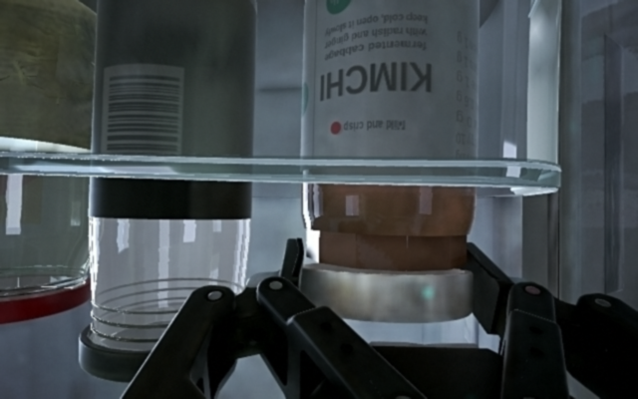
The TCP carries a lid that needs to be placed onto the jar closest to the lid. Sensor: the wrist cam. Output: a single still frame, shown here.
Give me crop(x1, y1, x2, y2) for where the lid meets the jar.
crop(240, 119, 520, 399)
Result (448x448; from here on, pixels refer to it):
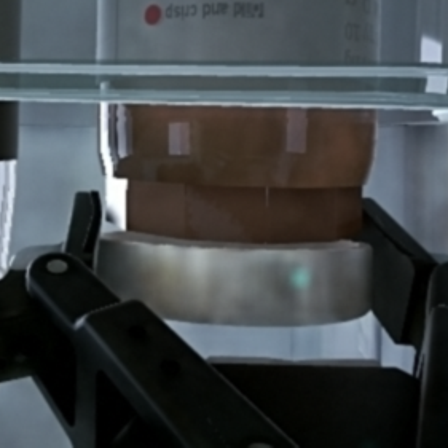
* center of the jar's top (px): [228, 222]
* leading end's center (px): [224, 237]
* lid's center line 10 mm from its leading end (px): [224, 275]
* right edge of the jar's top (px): [357, 228]
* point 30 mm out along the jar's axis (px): [226, 333]
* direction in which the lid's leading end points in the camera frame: [0.03, -0.99, 0.12]
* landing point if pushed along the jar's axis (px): [224, 222]
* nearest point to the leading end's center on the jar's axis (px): [228, 238]

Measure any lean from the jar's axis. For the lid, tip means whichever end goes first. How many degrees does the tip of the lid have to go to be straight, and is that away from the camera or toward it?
5°, toward the camera

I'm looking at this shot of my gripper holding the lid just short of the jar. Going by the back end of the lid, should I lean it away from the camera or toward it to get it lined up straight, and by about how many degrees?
Away from the camera, 5°

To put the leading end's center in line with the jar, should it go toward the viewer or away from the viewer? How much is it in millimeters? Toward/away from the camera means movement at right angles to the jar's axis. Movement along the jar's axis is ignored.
Unclear from this view: somewhere between 7.0 mm toward and 7.0 mm away. A closer look or another angle would help.

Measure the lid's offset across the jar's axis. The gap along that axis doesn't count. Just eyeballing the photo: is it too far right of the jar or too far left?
It's too far left.
